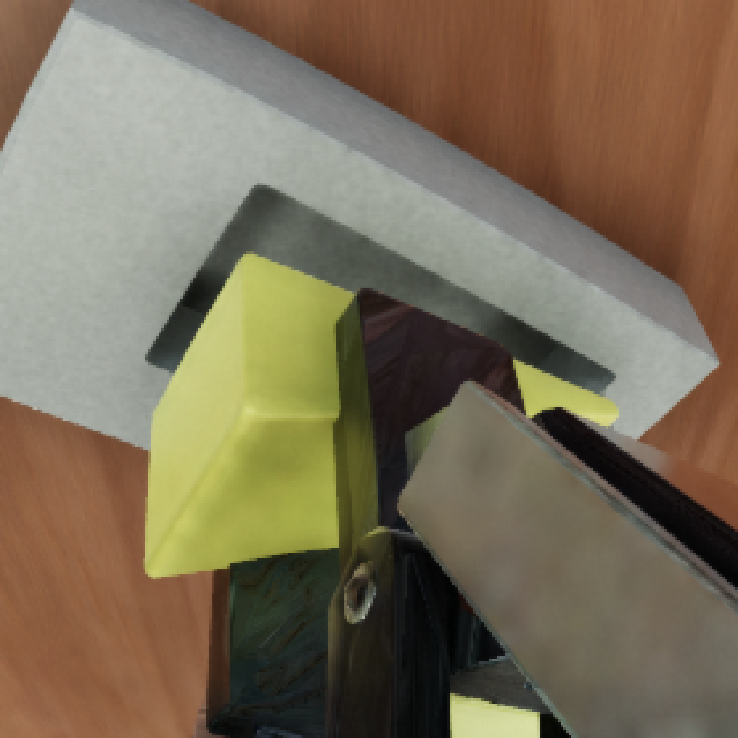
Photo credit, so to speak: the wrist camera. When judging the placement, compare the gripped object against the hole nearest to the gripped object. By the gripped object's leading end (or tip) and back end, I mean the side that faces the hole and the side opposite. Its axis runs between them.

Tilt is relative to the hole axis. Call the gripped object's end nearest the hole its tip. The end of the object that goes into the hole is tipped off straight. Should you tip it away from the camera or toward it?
away
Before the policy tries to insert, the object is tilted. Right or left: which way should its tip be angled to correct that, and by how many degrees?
Right, 2 degrees
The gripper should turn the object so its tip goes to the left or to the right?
So the tip goes to the right.
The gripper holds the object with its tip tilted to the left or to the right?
The tip is tilted to the left.
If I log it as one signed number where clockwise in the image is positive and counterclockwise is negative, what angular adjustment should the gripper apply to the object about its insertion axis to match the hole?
3°
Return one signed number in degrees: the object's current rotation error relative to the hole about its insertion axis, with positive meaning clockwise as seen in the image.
-3
